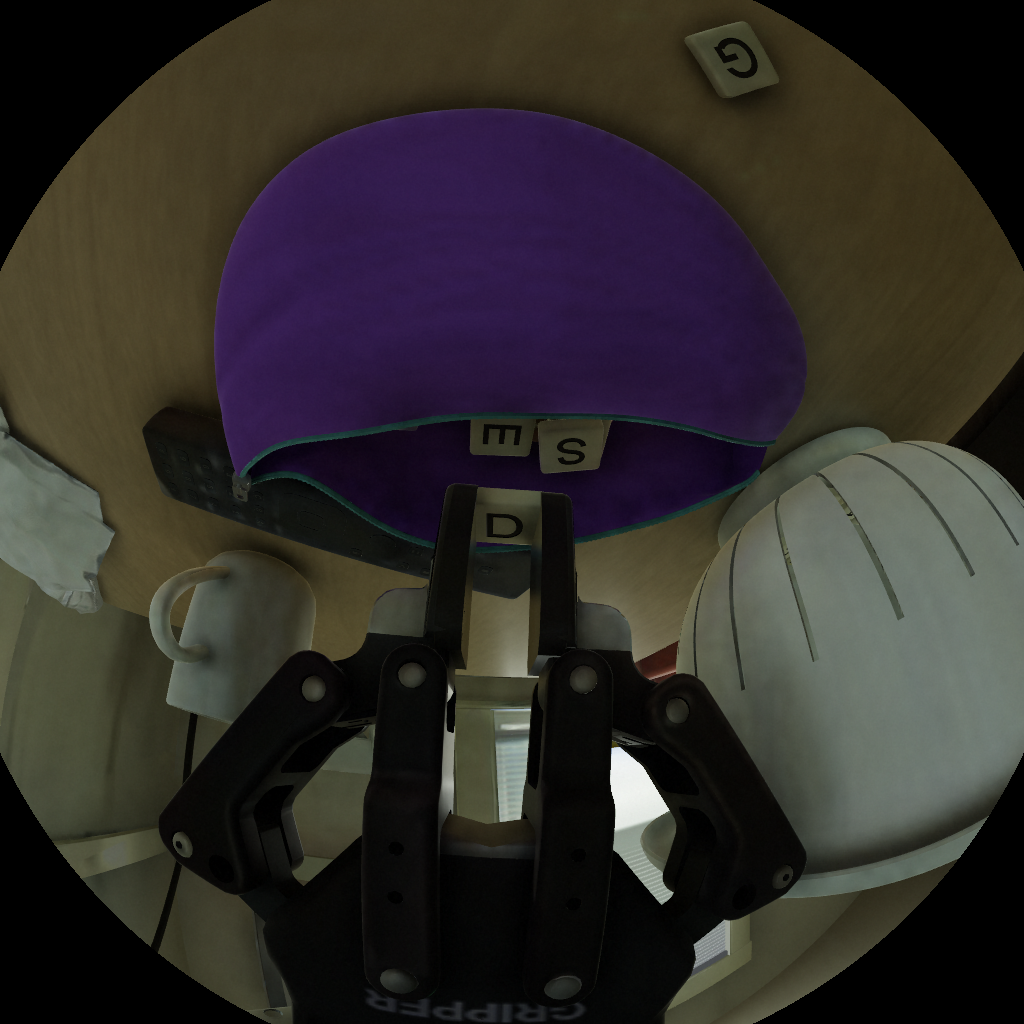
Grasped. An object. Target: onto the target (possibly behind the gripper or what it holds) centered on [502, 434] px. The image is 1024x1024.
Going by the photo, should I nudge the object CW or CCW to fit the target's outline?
Nudge it 2° CW.
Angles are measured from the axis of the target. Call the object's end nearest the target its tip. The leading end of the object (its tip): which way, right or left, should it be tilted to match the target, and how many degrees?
Left, 5°
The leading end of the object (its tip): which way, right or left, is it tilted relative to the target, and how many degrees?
Right, 5°
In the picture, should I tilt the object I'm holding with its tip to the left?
Yes
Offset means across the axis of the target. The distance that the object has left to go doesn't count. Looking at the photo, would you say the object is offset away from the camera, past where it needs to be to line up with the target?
Yes
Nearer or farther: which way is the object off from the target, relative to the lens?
Farther
